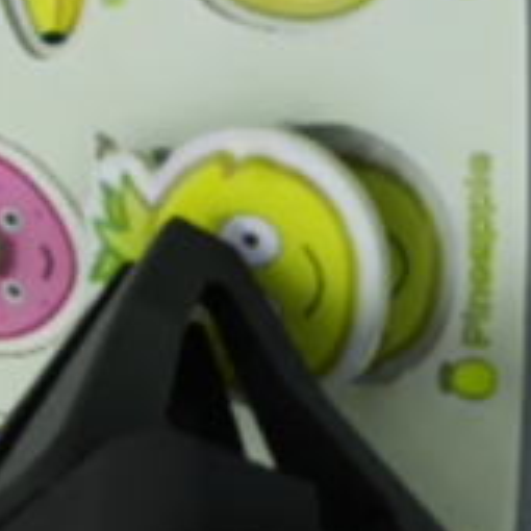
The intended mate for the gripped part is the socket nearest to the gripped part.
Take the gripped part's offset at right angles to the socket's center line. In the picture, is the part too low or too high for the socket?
It's too high in the picture.

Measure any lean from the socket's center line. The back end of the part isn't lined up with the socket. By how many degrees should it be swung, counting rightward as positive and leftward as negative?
+8°

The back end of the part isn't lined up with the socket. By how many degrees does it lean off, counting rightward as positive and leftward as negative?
-8°

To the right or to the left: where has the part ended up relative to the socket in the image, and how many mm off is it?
To the left, 7 mm

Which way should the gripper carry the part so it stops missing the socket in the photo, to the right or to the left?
It should carry it to the right.

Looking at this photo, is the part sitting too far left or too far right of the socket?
It's sitting too far left.
